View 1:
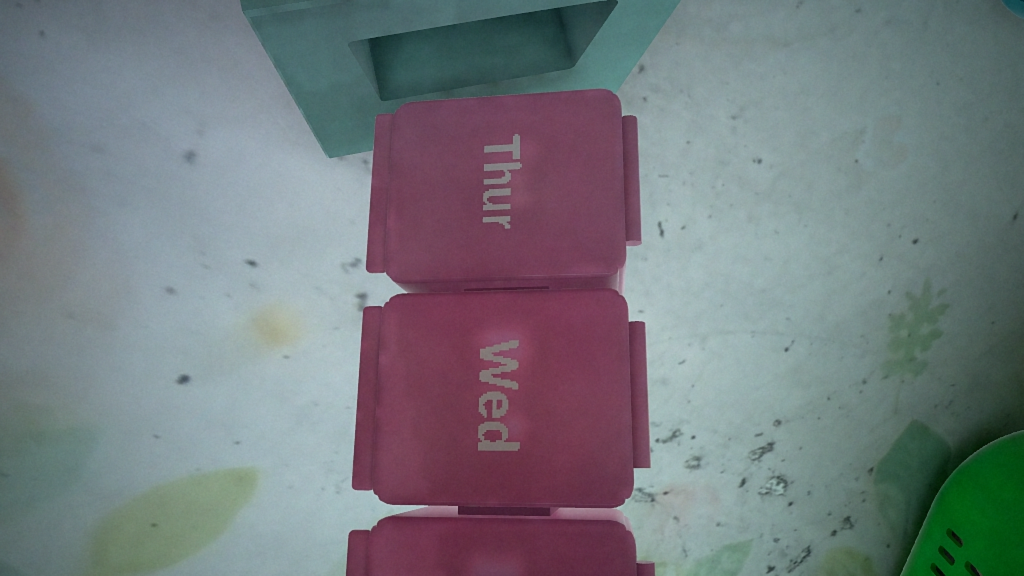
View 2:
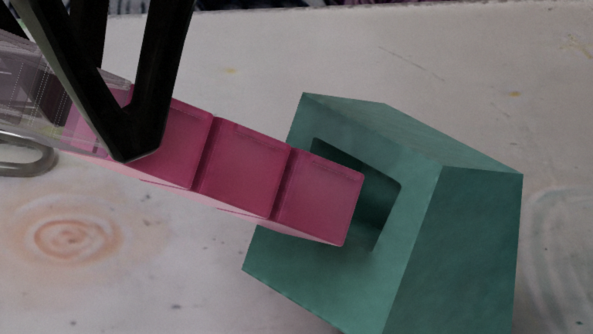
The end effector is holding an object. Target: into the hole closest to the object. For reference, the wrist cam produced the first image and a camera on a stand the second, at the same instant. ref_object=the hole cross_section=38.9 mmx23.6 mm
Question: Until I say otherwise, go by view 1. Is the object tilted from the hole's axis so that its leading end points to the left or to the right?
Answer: Right
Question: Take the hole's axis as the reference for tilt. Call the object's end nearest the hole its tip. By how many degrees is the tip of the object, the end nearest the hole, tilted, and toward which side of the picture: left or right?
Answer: 12.1° to the right
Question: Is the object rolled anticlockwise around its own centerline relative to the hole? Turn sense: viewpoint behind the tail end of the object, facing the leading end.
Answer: Yes
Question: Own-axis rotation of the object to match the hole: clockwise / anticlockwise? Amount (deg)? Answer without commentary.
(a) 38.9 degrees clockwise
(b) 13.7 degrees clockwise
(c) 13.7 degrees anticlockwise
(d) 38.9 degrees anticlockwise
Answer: b
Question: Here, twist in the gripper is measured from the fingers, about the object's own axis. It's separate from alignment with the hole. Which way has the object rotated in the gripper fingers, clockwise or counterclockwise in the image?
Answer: Counterclockwise
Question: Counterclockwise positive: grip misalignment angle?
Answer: +9.0°
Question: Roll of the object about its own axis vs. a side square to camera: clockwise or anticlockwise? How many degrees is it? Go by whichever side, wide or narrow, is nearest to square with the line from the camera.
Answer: 8.2 degrees anticlockwise
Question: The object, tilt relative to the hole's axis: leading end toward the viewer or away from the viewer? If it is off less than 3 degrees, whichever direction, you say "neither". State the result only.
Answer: Away
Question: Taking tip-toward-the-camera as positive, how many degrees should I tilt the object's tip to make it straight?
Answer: 11.5 degrees
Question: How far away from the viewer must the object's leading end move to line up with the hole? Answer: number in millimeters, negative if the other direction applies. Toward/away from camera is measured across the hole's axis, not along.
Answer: -3.2
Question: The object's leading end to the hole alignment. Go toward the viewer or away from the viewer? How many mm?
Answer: 3.2 mm toward
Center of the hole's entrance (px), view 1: (482, 55)
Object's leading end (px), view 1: (514, 129)
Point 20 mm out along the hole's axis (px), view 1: (510, 179)
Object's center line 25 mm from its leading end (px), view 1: (513, 281)
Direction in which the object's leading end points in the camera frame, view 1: [0.01, -0.97, 0.25]
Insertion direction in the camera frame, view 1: [-0.22, -0.97, 0.06]
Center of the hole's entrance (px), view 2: (345, 194)
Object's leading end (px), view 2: (323, 204)
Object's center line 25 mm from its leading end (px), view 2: (261, 180)
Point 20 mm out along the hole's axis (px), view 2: (301, 191)
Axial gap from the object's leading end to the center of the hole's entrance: 11.6 mm
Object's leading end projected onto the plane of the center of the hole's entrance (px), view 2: (348, 206)
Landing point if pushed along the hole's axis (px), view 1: (498, 59)
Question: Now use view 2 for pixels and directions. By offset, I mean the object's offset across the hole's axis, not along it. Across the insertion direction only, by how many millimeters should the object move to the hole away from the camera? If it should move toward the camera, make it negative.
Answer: +1.9 mm
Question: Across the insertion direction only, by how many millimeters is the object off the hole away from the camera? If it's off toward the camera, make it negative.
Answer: -1.9 mm
